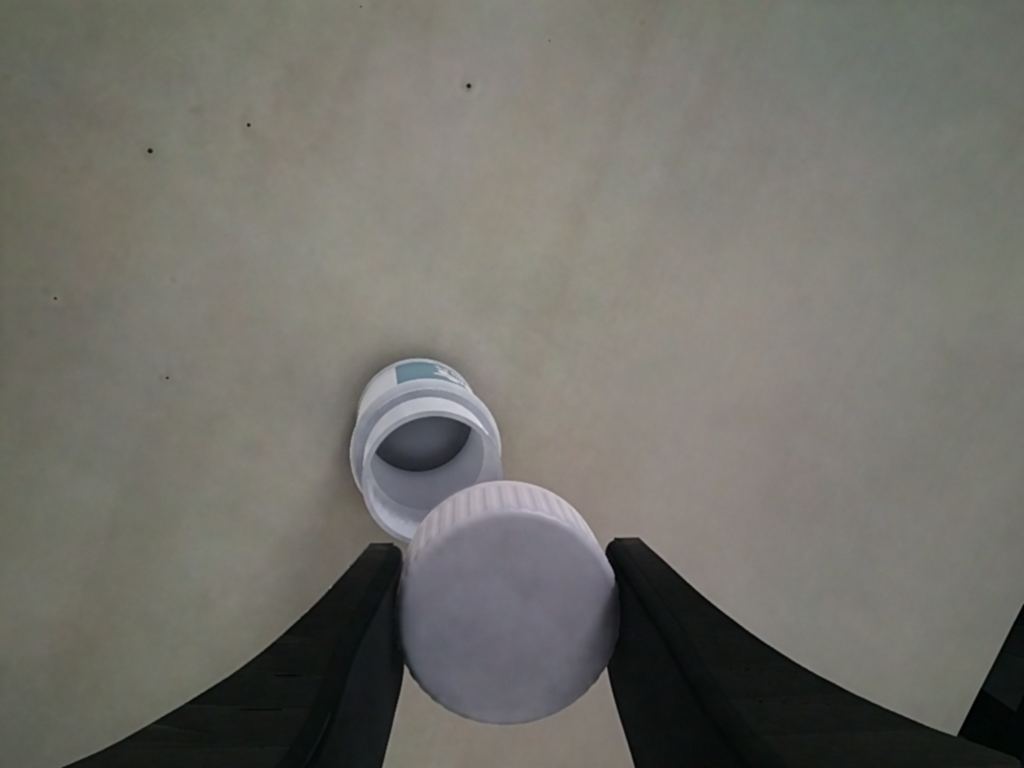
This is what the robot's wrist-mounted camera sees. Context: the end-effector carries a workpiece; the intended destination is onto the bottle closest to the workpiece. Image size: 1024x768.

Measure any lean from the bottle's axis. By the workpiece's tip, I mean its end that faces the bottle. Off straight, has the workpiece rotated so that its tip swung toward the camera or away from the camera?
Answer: Away from the camera
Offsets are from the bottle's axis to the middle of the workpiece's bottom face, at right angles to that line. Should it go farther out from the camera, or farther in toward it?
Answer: Farther in toward the camera, 12.2 mm.
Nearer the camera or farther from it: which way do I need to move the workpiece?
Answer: Nearer the camera.
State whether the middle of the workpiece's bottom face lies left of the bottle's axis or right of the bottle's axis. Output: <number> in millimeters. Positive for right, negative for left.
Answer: 6.9
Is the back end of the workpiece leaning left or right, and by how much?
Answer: Left, 5°
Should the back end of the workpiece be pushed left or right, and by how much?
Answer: Right, 5°
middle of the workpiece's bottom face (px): (502, 576)
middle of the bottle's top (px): (433, 479)
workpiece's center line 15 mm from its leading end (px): (508, 611)
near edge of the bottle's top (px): (411, 413)
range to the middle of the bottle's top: 15.0 cm
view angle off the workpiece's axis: 21°
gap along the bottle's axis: 30.1 mm
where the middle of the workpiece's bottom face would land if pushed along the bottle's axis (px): (479, 518)
